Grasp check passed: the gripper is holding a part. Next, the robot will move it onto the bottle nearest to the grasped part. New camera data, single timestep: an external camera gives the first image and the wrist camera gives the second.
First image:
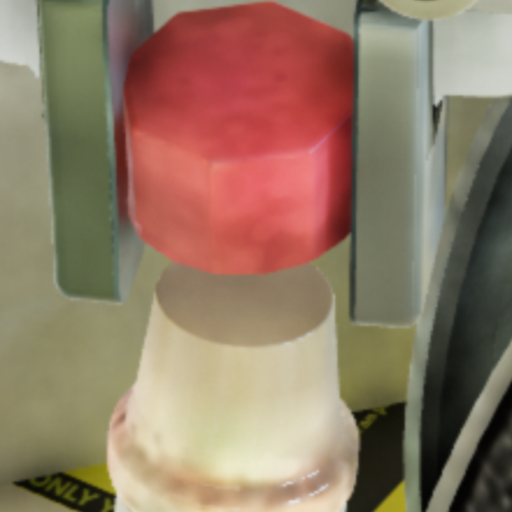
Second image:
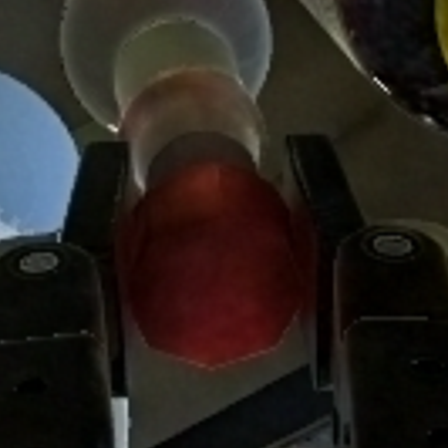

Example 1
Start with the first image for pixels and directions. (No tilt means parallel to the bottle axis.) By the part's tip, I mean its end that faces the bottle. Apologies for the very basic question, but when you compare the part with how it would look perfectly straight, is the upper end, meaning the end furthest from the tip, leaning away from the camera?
No

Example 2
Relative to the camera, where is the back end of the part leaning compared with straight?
Toward the camera

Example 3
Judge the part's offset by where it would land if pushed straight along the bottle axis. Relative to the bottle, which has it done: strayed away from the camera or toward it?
toward

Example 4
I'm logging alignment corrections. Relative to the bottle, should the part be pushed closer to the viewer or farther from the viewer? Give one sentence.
It should be pushed farther from the viewer.

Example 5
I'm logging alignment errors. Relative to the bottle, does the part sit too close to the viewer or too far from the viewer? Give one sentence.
It sits too close to the viewer.

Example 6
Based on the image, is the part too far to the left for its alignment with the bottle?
Yes

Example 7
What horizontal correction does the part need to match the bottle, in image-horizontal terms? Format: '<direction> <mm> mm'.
right 0.6 mm

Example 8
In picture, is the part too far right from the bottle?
No

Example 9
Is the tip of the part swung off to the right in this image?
Yes.
